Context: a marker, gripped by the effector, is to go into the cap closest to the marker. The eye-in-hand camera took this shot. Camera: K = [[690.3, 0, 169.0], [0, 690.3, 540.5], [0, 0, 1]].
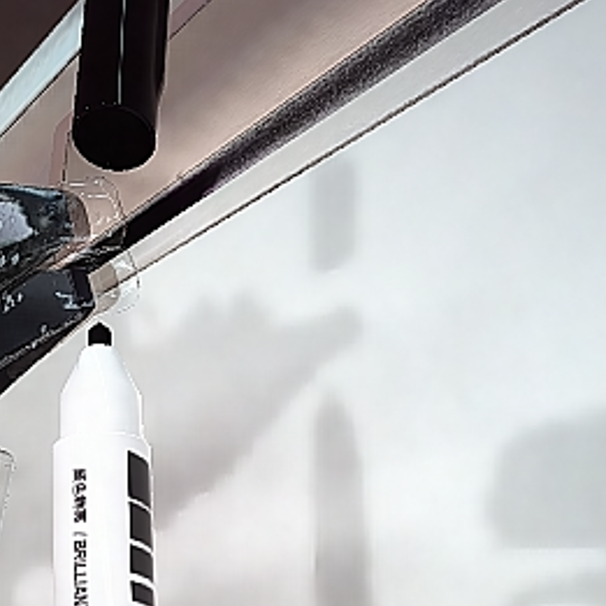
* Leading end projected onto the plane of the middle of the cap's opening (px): x=113, y=148
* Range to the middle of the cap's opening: 14.3 cm
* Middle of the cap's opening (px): x=114, y=139
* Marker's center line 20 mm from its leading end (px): x=101, y=431
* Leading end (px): x=99, y=321
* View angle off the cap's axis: 46°
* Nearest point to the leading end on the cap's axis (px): x=99, y=314
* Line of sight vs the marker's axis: 59°
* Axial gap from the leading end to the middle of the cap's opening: 35.2 mm
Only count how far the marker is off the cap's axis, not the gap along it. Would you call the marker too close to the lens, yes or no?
No
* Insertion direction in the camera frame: [0.05, -0.97, 0.24]
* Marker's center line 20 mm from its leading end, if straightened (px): x=90, y=431
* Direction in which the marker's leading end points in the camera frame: [-0.04, -0.97, 0.23]
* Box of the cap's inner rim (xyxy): [75, 107, 151, 168]
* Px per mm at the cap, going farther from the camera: 4.5
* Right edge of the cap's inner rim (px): x=151, y=145
